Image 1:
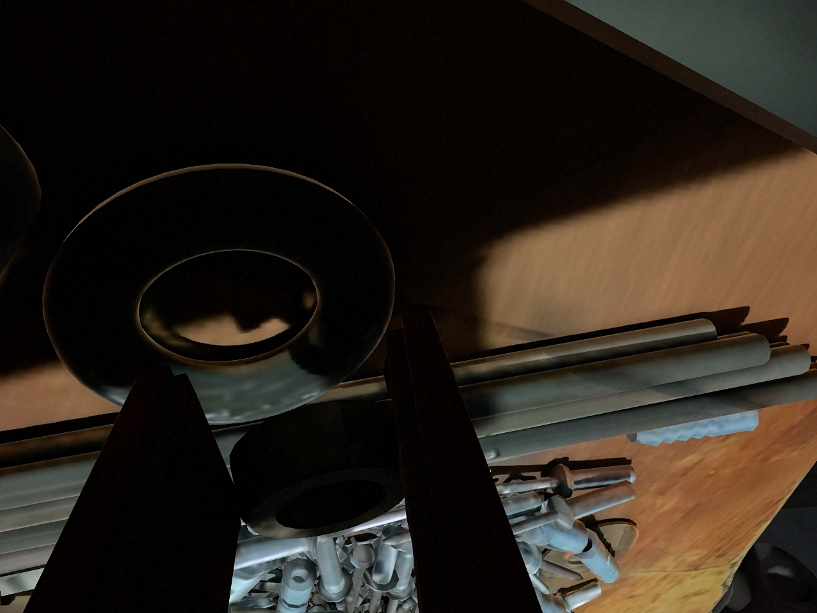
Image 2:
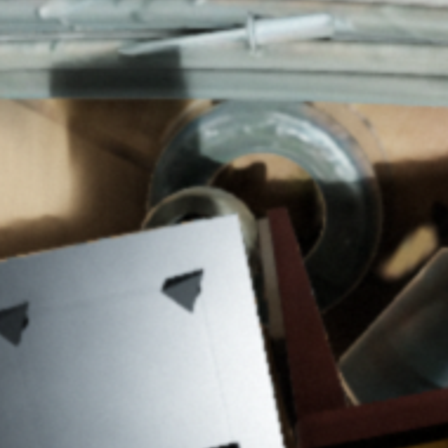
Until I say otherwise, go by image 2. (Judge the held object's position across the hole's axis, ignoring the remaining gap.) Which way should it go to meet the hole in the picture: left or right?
Right

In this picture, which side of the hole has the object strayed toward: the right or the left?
It has strayed toward the left.

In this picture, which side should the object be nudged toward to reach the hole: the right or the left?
It should be nudged toward the right.

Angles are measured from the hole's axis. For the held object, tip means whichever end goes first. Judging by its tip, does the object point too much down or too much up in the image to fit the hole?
down

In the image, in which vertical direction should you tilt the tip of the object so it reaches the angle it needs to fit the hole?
Up
